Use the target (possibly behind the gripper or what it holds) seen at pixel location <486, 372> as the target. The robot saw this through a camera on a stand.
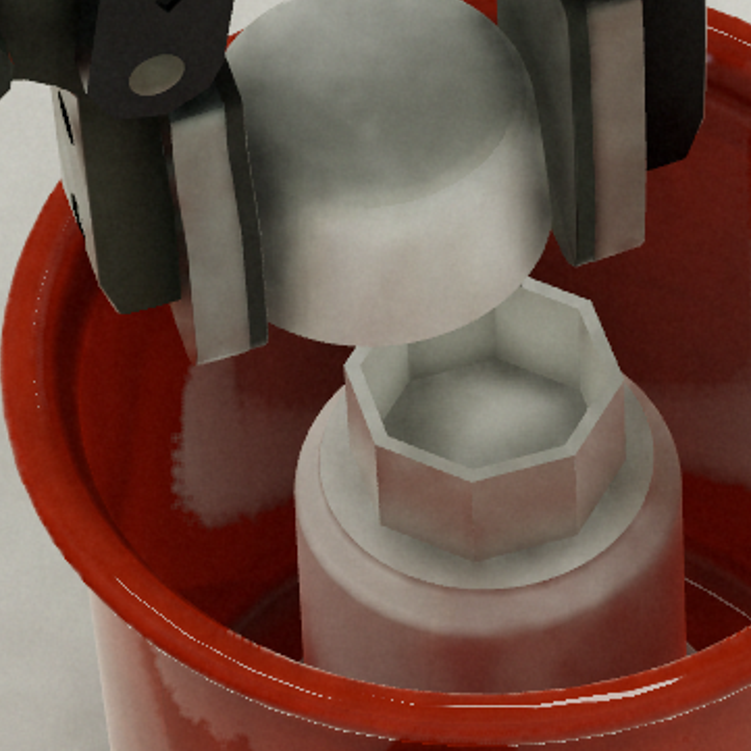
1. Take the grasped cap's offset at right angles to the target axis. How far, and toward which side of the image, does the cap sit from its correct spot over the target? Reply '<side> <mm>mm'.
left 9mm
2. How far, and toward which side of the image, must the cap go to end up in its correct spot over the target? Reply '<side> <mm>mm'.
right 9mm
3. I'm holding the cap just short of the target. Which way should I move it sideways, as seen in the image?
Right.
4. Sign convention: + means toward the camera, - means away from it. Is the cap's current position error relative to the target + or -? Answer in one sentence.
The error is +.
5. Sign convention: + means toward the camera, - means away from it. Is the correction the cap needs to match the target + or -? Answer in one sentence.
The correction is -.
